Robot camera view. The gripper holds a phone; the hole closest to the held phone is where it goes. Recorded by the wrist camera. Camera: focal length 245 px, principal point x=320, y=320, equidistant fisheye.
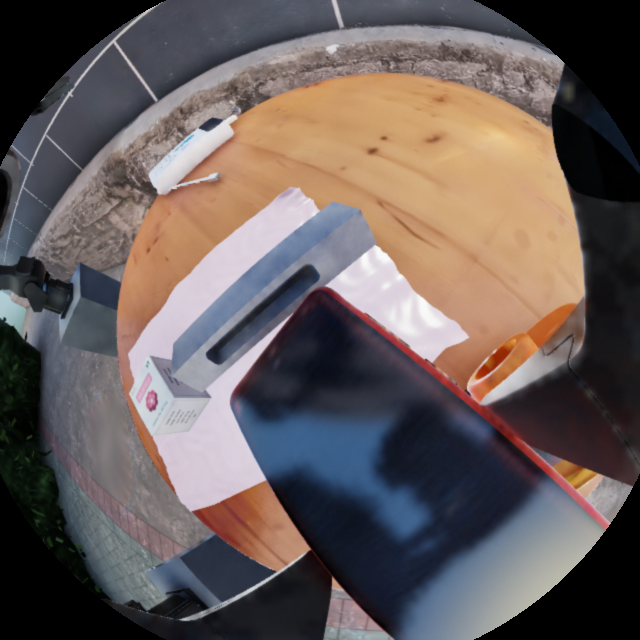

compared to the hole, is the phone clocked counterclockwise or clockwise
counterclockwise

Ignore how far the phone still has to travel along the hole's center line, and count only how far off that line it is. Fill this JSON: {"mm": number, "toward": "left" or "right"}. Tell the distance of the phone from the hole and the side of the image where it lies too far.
{"mm": 0.9, "toward": "right"}

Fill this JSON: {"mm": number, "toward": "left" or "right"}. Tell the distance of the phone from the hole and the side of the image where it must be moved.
{"mm": 0.9, "toward": "left"}

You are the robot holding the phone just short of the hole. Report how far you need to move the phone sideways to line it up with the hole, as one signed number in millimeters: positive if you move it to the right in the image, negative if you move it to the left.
-0.9 mm

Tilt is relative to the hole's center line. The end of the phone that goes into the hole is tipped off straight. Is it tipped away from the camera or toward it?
toward

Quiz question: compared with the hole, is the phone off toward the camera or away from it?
Away from it

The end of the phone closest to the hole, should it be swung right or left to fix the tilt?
It should be swung right.
